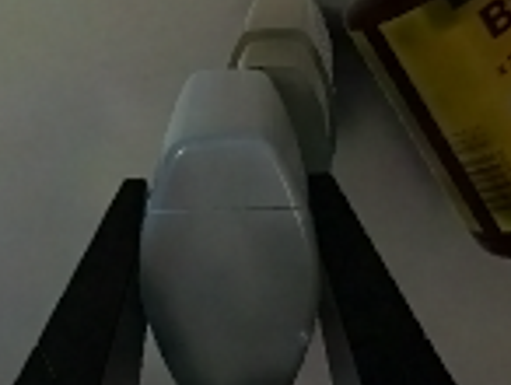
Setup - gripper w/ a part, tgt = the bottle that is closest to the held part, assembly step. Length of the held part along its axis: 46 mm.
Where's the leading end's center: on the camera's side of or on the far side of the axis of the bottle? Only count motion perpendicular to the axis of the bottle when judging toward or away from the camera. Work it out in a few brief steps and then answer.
Leading end at [232, 174], bottle at [274, 157]
Gap along the axis ≈ 4.6 mm
Pushed straight on, it lands at [234, 166]
Its miss has a component of 17.2 px away from the camera
Scale that way ≈ 4.43 px/mm
Offset = 17.2 / 4.43 = 3.9 mm
=> far side
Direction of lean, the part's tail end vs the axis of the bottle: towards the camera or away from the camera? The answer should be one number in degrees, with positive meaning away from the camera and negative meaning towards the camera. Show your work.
Leading end at [232, 174]
30 mm back along its center line: [230, 234]
If it were straight, that would be at [217, 235]
The difference has a component of 3.1 px towards the camera
At about 5.36 px/mm, that's 3.1 / 5.36 = 0.6 mm
Its tail end leans asin(0.6 / 30) = 1° that way, so its leading end points away from the camera
=> -1
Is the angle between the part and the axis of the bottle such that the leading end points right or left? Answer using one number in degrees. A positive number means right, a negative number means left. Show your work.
Leading end at [232, 174]
30 mm back along its center line: [230, 234]
If it were straight, that would be at [217, 235]
The difference has a component of 13.2 px right
At about 5.66 px/mm, that's 13.2 / 5.66 = 2.3 mm
Its tail end leans asin(2.3 / 30) = 4° that way, so its leading end points left
=> -4
